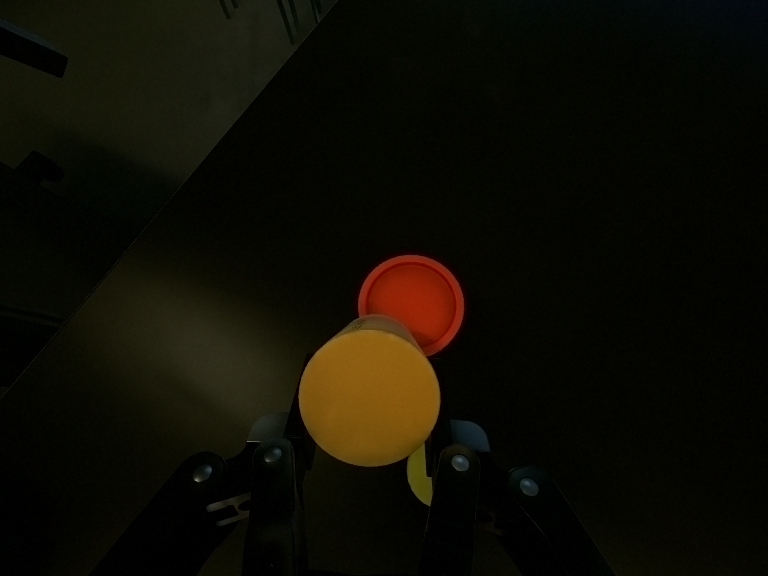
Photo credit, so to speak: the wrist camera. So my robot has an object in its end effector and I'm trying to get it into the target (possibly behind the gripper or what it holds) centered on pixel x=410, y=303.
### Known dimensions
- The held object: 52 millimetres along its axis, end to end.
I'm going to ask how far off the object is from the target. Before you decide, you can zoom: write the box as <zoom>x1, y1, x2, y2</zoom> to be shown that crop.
<zoom>230, 210, 540, 520</zoom>
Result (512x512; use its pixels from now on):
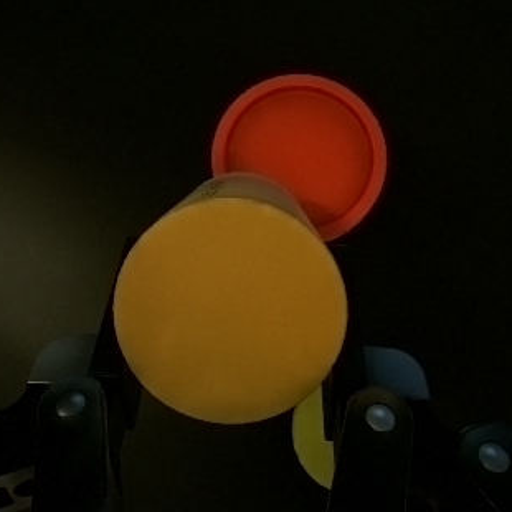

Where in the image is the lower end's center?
(241, 236)

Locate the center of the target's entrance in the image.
(298, 154)

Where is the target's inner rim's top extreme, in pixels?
(296, 84)

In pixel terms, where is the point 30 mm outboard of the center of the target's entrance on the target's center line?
(300, 123)

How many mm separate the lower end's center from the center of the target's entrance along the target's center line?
8.1 mm

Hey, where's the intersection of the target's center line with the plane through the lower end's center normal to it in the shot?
(298, 147)

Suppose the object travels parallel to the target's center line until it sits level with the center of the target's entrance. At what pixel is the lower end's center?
(243, 240)

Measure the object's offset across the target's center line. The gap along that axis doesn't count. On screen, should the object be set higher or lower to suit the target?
higher

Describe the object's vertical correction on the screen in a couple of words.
Move it up

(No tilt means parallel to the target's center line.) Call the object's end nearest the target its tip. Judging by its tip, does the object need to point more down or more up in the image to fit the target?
down

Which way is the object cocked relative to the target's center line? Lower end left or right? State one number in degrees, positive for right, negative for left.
-2

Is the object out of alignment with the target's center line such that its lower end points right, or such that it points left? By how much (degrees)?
Left, 2°

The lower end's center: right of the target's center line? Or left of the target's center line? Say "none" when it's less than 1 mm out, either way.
Left
